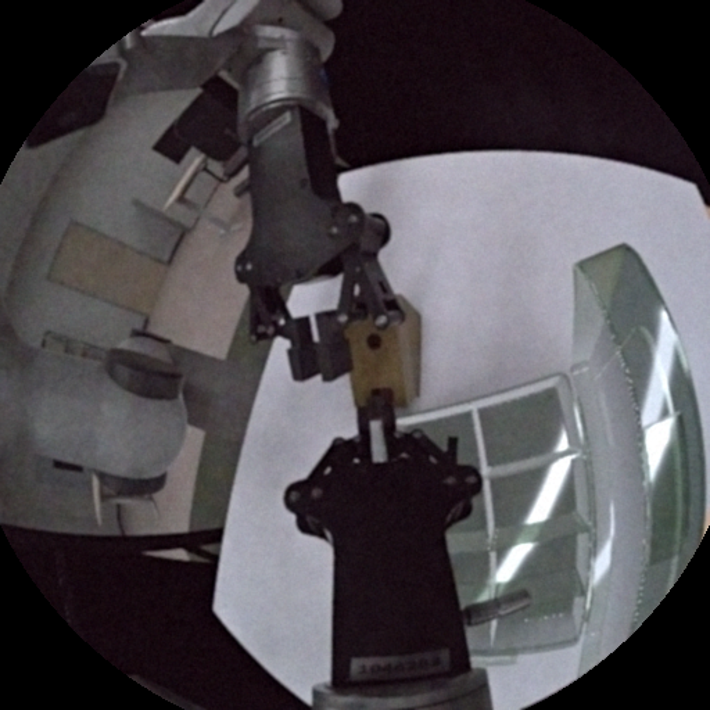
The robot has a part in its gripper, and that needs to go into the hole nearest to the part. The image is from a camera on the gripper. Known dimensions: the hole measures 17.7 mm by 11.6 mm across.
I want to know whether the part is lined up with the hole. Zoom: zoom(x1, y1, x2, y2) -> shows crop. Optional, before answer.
zoom(300, 350, 440, 490)
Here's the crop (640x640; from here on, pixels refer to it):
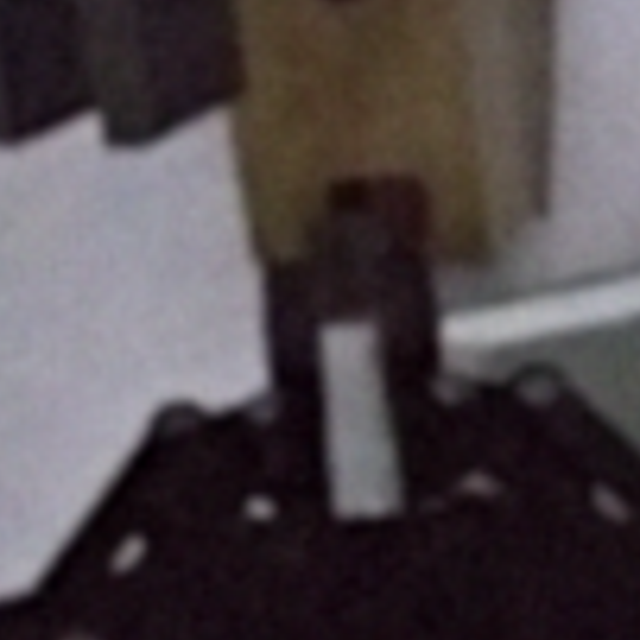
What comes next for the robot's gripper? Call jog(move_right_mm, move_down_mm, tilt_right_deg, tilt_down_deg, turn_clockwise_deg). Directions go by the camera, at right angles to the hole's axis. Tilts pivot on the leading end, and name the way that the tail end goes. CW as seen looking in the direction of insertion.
jog(2.7, -0.8, -26, -4, -4)
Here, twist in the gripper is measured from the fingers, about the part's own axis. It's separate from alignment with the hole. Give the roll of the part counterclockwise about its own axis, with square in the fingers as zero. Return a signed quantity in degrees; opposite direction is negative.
2
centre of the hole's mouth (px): (379, 212)
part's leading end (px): (339, 235)
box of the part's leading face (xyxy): [293, 208, 384, 260]
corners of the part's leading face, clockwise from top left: (293, 219), (380, 208), (384, 250), (298, 260)
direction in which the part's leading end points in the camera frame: [0.01, -0.29, 0.96]
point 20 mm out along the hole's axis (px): (329, 257)
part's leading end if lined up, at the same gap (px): (355, 232)
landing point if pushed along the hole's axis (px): (362, 214)
